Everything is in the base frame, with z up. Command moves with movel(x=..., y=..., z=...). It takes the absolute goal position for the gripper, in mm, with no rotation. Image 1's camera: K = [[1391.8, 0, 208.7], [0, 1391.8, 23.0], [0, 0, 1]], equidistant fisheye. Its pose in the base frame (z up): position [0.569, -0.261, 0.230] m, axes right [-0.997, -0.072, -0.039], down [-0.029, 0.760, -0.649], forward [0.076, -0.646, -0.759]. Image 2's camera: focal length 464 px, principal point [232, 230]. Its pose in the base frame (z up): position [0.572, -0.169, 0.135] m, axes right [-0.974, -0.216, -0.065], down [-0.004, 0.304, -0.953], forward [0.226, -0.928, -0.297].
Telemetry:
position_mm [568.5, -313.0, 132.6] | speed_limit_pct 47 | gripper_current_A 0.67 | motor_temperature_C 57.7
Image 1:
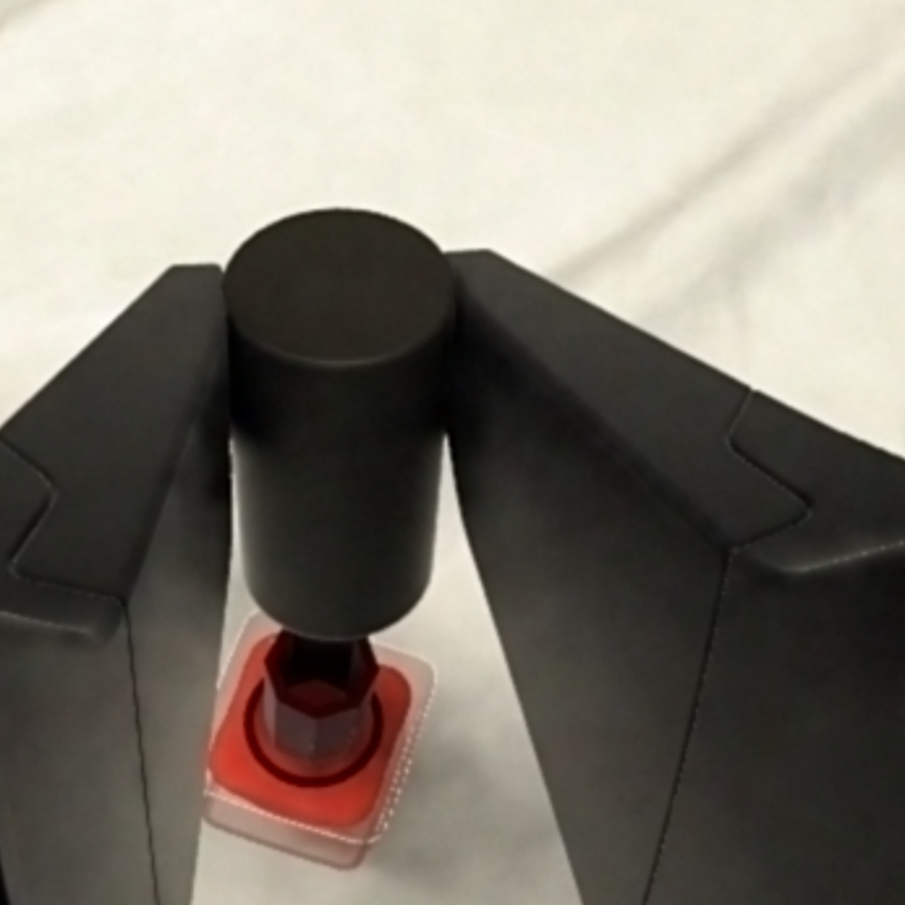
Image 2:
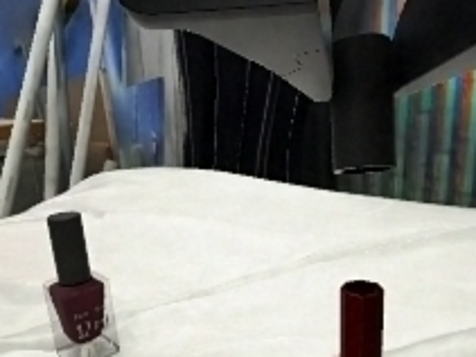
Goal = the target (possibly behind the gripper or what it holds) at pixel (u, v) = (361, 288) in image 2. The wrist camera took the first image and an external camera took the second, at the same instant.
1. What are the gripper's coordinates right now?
[568.5, -313.0, 132.6]
